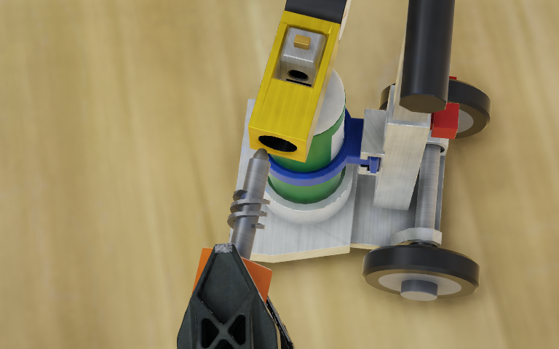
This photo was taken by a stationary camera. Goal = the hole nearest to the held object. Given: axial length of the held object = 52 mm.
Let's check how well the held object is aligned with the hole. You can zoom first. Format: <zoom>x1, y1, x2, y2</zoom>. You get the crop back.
<zoom>190, 90, 330, 230</zoom>
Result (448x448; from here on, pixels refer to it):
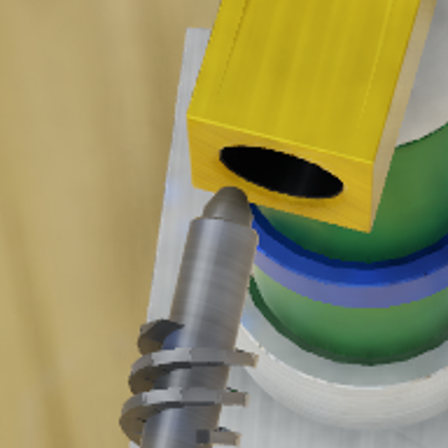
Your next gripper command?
Tilt the held object's back end 4 degrees to the left and 3 degrees nearer to the camera, pivoting on its leading end. Shift the held object 4.0 mm to the right. Then push it straight in.
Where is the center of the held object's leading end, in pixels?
[233, 189]
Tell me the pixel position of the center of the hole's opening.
[280, 175]
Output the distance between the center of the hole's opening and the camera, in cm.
35.7 cm
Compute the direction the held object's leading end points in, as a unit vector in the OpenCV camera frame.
[0.21, -0.95, 0.25]
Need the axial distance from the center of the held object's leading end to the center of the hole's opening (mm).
3.1
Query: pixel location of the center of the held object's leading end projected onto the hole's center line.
[271, 203]
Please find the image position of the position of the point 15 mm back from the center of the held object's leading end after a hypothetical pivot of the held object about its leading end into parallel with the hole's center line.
[190, 328]
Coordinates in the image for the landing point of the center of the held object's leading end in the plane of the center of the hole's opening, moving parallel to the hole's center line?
[242, 160]
